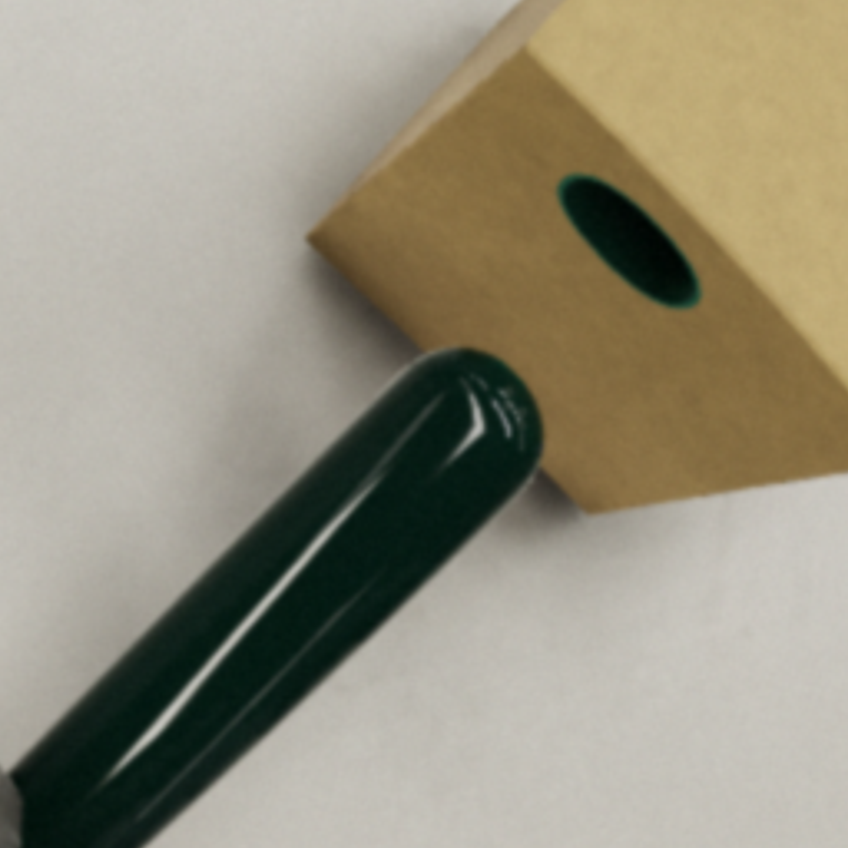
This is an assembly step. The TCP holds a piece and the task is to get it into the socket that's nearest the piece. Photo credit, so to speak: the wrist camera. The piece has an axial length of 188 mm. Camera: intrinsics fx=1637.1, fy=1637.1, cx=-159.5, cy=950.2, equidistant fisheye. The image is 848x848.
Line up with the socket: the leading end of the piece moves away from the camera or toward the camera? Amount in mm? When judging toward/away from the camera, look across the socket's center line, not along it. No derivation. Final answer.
3 mm away
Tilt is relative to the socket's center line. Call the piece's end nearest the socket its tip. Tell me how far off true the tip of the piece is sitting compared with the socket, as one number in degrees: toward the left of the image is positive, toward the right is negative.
-5°
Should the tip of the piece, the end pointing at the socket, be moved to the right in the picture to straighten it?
No
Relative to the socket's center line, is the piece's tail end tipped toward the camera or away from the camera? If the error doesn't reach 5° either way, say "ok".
ok
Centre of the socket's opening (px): [629, 242]
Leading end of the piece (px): [513, 380]
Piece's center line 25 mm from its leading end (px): [316, 573]
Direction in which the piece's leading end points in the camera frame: [0.71, -0.69, -0.15]
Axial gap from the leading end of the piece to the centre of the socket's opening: 20 mm
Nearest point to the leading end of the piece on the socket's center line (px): [506, 392]
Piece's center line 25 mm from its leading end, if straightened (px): [337, 592]
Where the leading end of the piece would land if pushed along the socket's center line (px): [638, 229]
